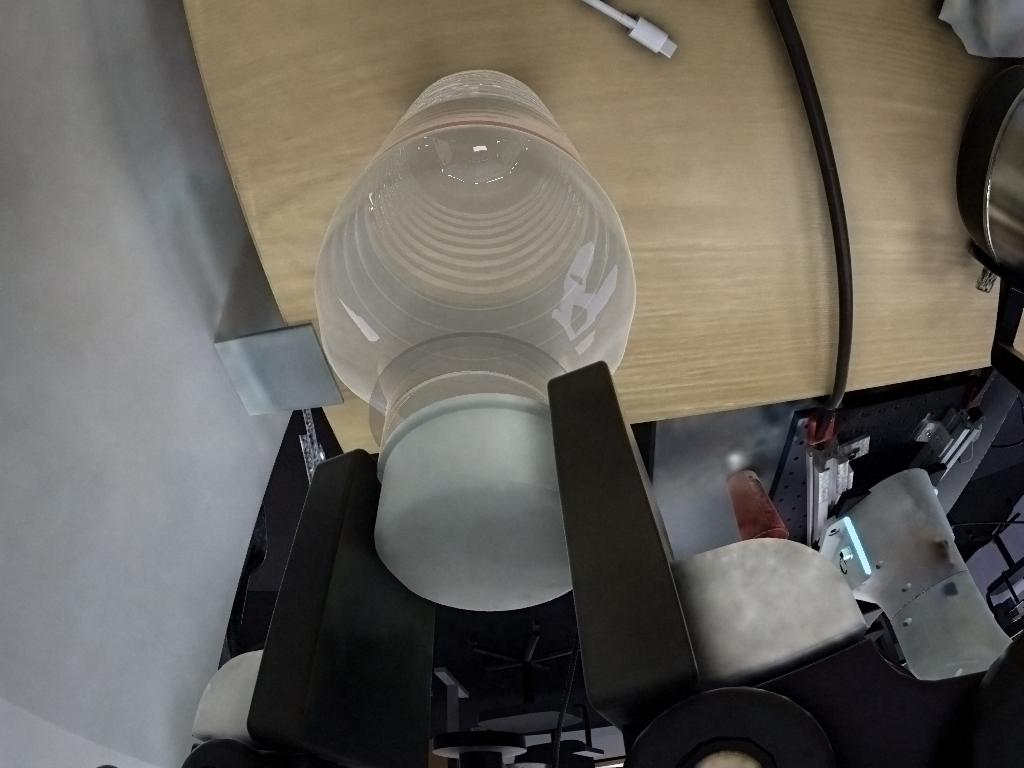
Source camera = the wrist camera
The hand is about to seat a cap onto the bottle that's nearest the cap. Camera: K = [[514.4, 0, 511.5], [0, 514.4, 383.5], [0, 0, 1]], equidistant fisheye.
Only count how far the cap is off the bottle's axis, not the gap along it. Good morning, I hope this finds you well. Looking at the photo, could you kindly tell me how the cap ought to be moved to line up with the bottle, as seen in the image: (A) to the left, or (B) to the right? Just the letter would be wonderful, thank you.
A
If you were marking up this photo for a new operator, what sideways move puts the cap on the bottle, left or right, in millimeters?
Left, 1.9 mm
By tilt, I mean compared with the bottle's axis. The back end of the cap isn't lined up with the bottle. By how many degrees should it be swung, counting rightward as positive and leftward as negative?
+2°
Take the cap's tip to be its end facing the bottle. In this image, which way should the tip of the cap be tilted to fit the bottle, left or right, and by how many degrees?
Left, 2 degrees
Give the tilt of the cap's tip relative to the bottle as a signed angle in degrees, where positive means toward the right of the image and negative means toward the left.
+2°
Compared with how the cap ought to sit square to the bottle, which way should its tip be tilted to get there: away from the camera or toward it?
Toward it
